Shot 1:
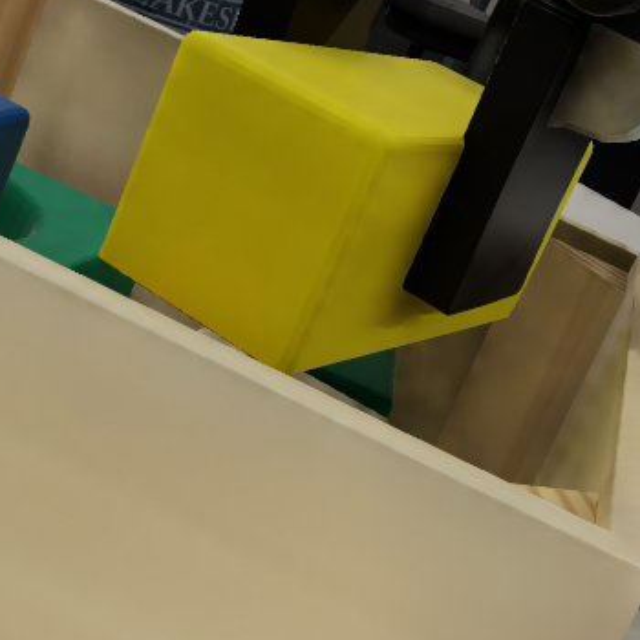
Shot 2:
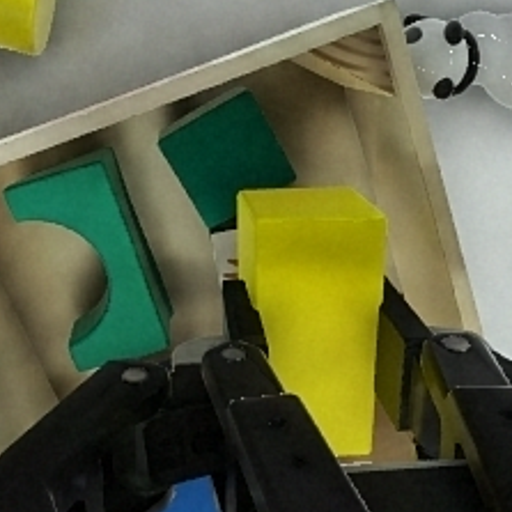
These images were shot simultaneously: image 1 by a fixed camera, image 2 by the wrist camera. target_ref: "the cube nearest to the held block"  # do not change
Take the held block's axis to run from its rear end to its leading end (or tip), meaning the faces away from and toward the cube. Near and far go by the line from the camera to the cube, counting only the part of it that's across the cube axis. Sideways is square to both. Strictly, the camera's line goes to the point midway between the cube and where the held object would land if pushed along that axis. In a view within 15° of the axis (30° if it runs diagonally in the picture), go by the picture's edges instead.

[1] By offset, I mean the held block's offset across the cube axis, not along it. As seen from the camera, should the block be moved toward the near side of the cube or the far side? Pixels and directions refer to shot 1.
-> far
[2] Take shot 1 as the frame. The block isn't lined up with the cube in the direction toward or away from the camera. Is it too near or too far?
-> Too near
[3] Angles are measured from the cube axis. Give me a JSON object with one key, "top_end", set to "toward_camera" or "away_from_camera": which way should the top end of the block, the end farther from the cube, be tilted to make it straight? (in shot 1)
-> {"top_end": "away_from_camera"}
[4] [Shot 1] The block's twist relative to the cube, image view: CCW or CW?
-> CW
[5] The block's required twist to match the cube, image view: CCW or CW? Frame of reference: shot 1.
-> CCW
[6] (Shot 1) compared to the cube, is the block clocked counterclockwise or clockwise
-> clockwise
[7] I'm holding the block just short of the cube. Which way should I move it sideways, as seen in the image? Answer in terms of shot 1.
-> Left.
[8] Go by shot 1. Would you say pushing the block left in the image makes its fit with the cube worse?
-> No
